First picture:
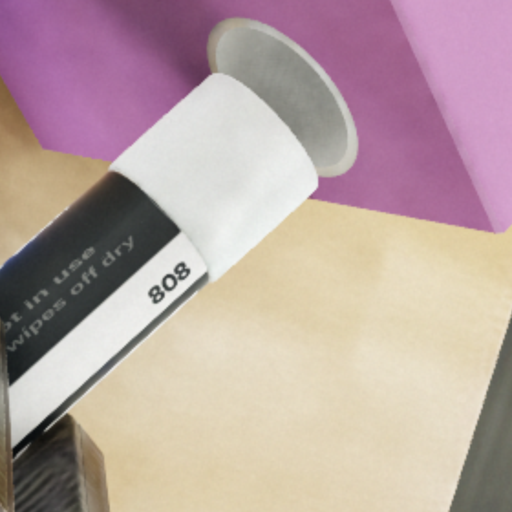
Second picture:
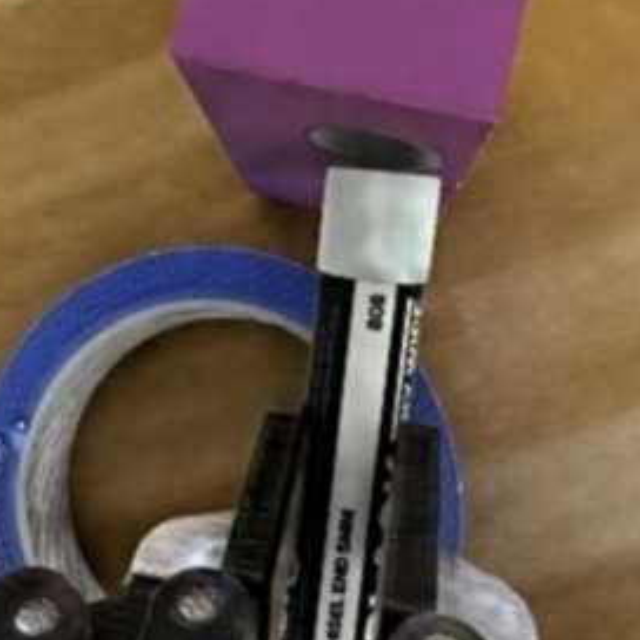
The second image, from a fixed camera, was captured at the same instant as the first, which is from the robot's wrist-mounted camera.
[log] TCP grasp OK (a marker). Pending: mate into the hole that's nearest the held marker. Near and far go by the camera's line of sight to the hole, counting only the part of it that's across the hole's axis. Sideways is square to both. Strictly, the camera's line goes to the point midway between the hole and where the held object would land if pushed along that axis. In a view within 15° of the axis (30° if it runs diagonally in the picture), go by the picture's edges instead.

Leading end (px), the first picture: (264, 130)
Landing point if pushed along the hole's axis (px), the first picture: (280, 116)
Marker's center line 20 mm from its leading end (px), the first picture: (139, 244)

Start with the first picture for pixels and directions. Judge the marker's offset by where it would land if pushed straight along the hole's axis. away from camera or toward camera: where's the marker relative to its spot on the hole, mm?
away from camera, 3 mm

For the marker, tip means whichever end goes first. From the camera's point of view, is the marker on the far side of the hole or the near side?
The far side
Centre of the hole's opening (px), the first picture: (280, 98)
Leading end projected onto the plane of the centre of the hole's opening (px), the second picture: (387, 155)
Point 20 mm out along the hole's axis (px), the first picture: (163, 203)
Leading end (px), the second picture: (383, 172)
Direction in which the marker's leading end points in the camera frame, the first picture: [0.73, -0.65, 0.21]
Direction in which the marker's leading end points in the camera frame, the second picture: [0.10, -0.99, -0.12]
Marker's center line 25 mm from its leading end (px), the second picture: (366, 325)

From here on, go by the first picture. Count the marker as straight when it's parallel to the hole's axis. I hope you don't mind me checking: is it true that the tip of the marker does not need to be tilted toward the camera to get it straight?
Yes
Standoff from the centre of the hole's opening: 3 mm
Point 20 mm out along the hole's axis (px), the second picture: (341, 270)

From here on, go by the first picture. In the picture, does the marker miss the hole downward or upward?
It misses downward in the picture.

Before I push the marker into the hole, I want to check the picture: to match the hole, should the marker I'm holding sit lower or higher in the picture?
higher
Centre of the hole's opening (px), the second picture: (370, 149)

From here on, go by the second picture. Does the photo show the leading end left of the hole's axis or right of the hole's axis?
Right

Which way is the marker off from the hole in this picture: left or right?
right
